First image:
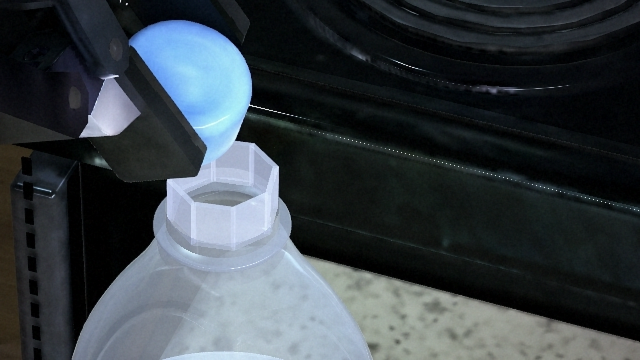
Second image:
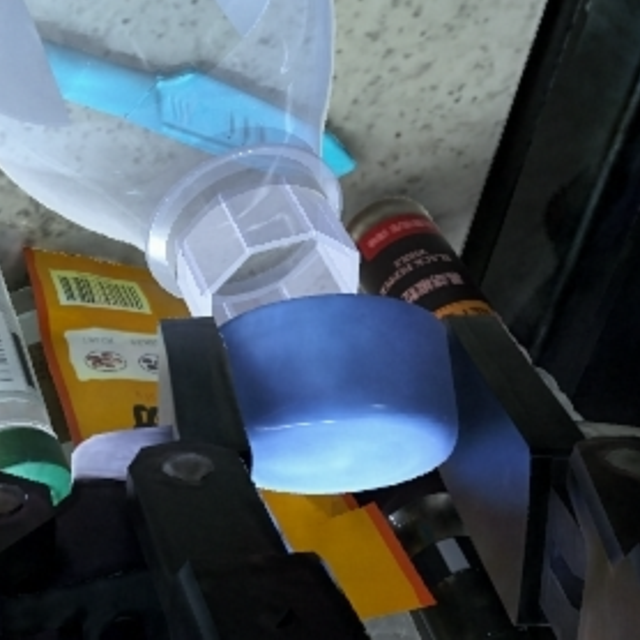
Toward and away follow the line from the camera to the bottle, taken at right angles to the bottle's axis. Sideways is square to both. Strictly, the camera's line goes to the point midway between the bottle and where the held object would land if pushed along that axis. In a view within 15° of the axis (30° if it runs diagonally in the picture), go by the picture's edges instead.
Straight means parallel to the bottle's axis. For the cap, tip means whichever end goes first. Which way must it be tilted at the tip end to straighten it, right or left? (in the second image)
left
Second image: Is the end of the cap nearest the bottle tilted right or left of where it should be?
right
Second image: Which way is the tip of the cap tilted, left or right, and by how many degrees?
Right, 20.3 degrees
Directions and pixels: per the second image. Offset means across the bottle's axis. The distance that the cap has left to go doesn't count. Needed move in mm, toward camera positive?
-11 mm
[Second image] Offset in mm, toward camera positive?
11 mm
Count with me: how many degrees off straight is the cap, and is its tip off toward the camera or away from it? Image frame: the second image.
11.2 degrees, toward the camera.
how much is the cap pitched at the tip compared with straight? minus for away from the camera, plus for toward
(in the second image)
+11.2°
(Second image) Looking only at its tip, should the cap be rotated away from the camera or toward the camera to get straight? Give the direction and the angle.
Away from the camera, 11.2°
